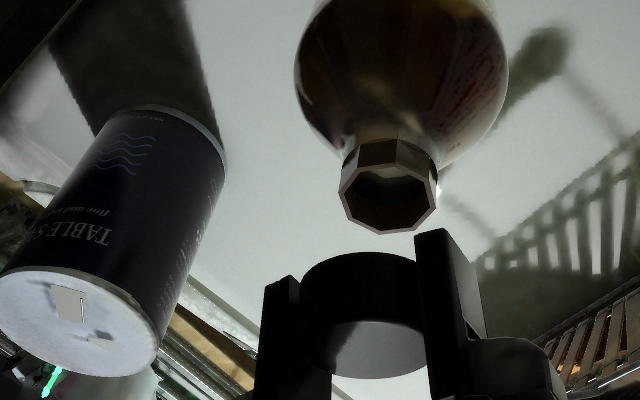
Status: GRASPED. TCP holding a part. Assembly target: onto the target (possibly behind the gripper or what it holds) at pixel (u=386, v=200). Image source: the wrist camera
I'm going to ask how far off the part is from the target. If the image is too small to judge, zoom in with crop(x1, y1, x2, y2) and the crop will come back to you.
crop(260, 80, 530, 350)
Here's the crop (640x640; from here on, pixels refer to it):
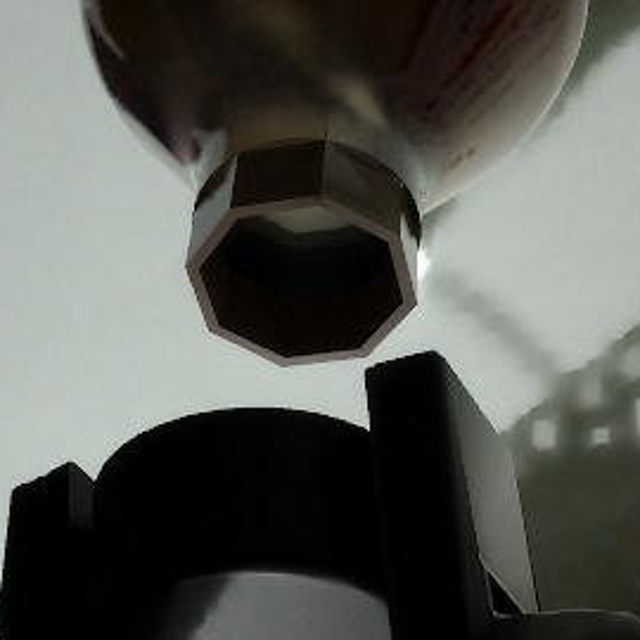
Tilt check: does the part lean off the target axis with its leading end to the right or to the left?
Left
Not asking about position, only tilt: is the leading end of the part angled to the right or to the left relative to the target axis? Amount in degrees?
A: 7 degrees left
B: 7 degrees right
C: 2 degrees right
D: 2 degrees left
A
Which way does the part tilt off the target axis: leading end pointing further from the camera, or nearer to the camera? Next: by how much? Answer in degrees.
9 degrees nearer
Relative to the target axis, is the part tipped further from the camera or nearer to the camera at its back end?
Further
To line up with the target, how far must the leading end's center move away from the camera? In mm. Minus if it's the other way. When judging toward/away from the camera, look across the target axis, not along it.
-2.4
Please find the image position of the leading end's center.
(254, 496)
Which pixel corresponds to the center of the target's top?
(300, 286)
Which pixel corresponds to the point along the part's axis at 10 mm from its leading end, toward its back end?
(257, 591)
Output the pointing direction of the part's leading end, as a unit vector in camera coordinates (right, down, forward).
[0.03, -0.77, 0.63]
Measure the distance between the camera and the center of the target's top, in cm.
15.8 cm
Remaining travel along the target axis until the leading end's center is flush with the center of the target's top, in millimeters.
28.2 mm
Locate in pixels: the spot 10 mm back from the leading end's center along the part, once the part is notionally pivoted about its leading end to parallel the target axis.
(245, 581)
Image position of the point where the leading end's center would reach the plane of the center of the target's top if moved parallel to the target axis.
(276, 300)
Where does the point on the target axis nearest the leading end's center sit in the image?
(282, 482)
